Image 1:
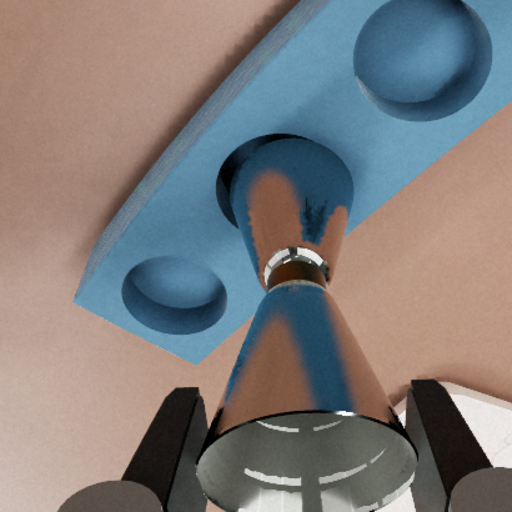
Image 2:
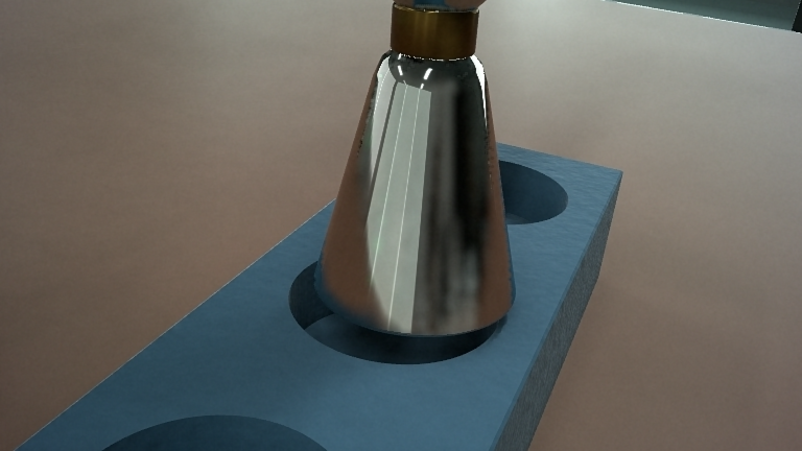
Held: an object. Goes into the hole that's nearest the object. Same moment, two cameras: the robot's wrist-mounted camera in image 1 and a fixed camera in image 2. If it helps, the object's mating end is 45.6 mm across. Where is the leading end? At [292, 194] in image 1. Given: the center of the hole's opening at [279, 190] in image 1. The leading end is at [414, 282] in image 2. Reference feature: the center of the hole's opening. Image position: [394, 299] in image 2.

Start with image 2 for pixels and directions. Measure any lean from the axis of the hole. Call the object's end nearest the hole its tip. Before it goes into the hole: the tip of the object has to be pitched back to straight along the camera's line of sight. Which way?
Away from the lens

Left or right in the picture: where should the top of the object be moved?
Right

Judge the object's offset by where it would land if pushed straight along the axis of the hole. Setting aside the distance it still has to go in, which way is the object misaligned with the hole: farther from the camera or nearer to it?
Farther

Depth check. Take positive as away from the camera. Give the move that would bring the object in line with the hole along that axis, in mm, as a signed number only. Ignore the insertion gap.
-2.0
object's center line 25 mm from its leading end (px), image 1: [293, 231]
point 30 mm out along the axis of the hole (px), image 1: [280, 238]
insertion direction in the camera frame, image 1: [-0.10, -0.73, 0.68]
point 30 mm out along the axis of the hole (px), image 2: [406, 178]
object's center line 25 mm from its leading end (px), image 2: [422, 179]
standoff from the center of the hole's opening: 3.6 mm
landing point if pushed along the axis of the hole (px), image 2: [413, 296]
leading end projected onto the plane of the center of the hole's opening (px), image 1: [291, 189]

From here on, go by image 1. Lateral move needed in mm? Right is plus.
-4.6 mm

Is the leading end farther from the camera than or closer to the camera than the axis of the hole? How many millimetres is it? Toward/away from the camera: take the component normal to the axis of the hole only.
0.2 mm closer
